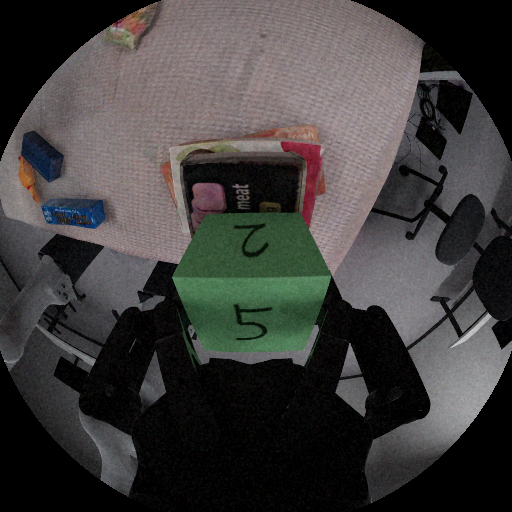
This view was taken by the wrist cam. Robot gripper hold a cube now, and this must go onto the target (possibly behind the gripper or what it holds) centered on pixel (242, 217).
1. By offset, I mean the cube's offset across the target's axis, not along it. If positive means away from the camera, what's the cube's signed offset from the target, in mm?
+27 mm
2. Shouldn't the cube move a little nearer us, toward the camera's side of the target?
Yes
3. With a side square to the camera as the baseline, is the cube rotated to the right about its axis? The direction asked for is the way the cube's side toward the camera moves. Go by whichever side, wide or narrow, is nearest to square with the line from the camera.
No
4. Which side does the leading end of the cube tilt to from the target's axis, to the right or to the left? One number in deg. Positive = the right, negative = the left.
0
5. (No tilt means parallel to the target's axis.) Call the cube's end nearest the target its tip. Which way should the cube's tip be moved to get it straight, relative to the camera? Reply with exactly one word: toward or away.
toward
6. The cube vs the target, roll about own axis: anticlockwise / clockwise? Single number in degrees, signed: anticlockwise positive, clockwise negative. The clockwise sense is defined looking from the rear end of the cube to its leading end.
1
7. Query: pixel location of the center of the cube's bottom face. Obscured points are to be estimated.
(253, 252)
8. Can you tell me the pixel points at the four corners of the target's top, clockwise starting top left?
(178, 171), (307, 168), (295, 257), (195, 257)
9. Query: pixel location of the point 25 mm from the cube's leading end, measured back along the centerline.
(253, 272)
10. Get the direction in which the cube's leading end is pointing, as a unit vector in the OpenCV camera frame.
[0.00, -0.58, 0.82]
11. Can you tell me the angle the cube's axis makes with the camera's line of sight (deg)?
34
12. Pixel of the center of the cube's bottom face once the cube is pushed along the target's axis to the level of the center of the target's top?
(254, 247)
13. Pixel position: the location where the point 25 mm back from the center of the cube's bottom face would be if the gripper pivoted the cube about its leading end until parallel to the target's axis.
(253, 274)
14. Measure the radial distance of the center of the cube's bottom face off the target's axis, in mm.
30
